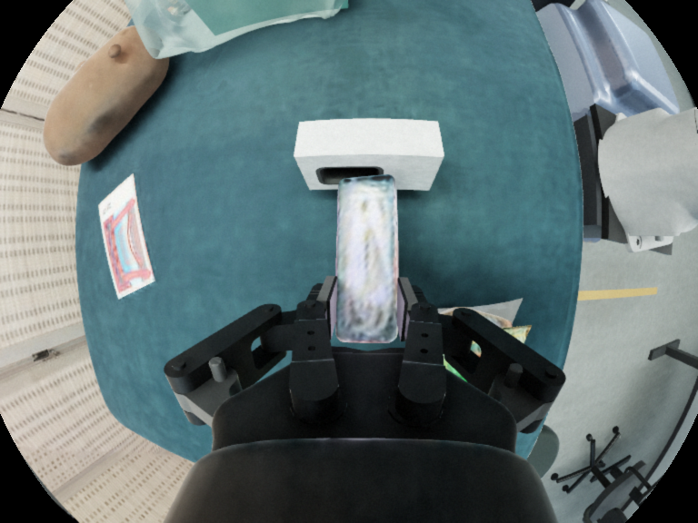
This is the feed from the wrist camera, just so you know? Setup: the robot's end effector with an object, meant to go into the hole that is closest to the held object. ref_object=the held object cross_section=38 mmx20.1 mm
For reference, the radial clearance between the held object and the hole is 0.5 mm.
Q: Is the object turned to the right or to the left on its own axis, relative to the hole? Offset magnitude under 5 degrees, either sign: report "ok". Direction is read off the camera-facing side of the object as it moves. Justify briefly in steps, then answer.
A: Across its leading end, its midline runs from (342, 183) to (393, 178)
Matched to the hole, that would run from (341, 181) to (393, 180)
So it's rolled about 11° to the left
So: Left
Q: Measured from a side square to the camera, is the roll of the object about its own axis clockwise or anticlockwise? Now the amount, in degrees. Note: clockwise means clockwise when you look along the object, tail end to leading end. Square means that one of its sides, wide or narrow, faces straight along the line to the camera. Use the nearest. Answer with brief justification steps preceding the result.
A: Across its leading end, its midline runs from (342, 183) to (393, 178)
Square to the camera, that would run from (341, 181) to (393, 181)
So it's rolled about 11° anticlockwise
So: Anticlockwise, 11 degrees
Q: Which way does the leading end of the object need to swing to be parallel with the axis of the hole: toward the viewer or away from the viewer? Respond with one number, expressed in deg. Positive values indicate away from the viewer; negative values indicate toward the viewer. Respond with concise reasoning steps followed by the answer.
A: If it were straight, the object would be seen about 61° from end-on
It's seen about 60° from end-on
Its tail end leans 61 - 60 = 1° toward the viewer, so its leading end points away from the viewer
So: -1
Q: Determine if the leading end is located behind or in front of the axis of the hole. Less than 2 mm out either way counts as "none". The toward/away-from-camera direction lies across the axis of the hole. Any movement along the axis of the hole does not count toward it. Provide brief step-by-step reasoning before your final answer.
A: Leading end at (367, 180), hole at (350, 175)
Gap along the axis ≈ 1.3 mm
Pushed straight in, it lands at (367, 179)
Its miss has a component of 2.9 px away from the viewer
Scale that way ≈ 0.73 px/mm
Offset = 2.9 / 0.73 = 4.0 mm
So: Behind
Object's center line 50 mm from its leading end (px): (367, 252)
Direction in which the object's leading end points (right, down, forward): [0.02, -0.98, 0.22]
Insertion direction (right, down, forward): [0.03, -0.98, 0.20]
